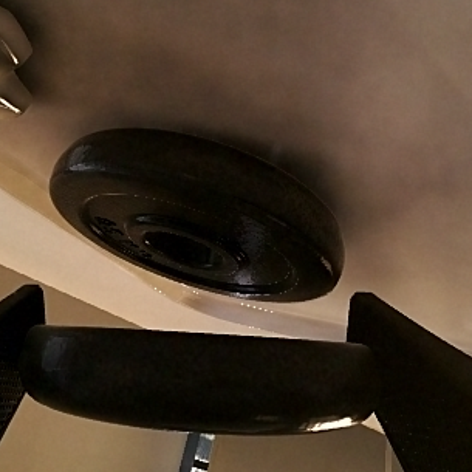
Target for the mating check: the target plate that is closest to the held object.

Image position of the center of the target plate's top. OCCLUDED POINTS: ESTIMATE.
(180, 252)

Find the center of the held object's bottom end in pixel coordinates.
(196, 334)

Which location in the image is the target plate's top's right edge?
(319, 300)

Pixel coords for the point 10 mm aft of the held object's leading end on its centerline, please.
(194, 373)

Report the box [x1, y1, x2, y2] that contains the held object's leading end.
[31, 323, 368, 344]

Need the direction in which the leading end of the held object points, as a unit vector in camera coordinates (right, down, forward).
[0.05, -0.90, 0.43]

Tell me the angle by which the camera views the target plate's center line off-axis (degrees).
74

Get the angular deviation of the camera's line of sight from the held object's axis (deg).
89

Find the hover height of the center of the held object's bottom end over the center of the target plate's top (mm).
20.5

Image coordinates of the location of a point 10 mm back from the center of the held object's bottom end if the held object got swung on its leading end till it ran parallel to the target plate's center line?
(185, 371)

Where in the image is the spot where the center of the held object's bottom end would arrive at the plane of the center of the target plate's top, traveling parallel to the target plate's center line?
(214, 267)

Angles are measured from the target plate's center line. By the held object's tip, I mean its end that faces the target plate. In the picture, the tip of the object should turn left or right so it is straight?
right

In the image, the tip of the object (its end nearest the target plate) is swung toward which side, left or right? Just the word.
left

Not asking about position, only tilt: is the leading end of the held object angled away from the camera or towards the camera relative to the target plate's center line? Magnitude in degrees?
5 degrees towards

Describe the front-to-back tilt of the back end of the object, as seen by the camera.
Leaning away from the camera

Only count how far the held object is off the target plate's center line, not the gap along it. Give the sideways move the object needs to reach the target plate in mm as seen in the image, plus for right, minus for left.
-11.9 mm

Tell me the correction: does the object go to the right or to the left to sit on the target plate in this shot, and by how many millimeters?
To the left, 11.9 millimeters
